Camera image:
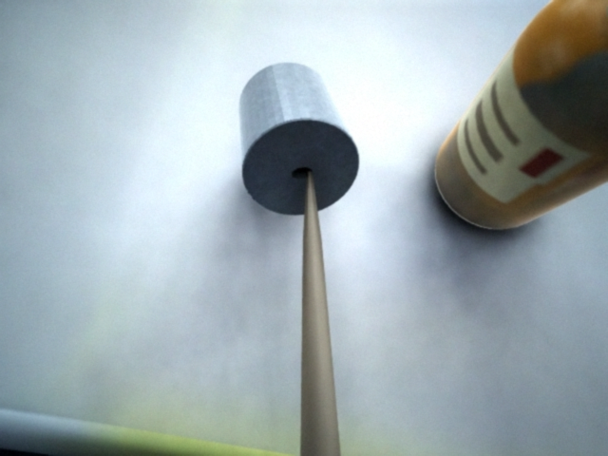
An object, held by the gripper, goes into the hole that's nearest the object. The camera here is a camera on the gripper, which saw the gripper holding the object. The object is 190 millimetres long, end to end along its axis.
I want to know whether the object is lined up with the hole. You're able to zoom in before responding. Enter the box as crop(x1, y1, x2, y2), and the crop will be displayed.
crop(260, 140, 360, 240)
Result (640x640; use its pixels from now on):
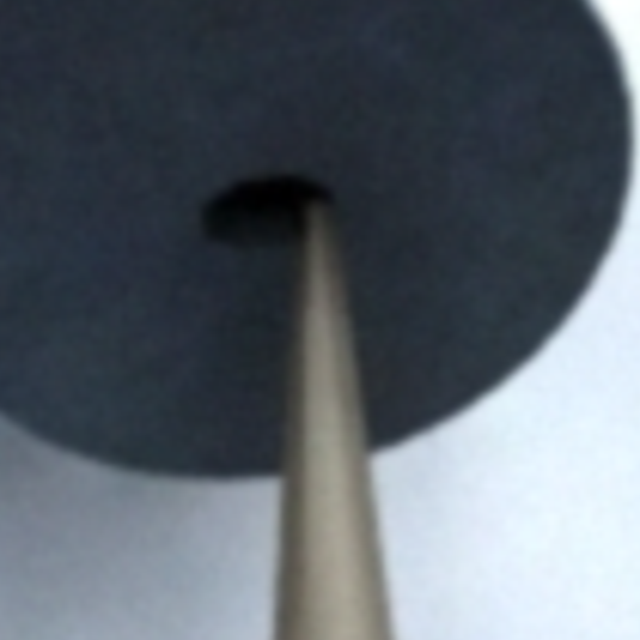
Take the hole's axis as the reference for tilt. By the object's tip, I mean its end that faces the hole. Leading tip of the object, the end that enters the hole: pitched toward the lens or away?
Away
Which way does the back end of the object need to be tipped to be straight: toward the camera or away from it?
The back end needs to be tipped away from the camera.
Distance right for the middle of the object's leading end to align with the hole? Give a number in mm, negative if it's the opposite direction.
-3
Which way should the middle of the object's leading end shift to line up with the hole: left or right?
Left
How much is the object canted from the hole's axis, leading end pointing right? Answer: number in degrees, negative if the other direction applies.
7
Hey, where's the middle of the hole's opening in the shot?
(268,213)
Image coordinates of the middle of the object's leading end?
(317,220)
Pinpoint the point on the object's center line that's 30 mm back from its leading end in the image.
(331,575)
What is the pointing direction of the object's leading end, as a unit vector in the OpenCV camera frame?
[-0.01, -0.68, 0.73]
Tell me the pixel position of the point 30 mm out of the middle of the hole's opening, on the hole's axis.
(361,581)
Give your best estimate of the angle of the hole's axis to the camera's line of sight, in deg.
38°
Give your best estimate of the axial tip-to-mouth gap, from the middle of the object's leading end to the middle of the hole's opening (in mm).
2 mm
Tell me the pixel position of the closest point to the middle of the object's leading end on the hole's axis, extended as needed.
(273,235)
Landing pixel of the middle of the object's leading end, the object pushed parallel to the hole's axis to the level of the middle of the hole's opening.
(311,199)
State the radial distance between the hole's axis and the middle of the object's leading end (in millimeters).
3 mm
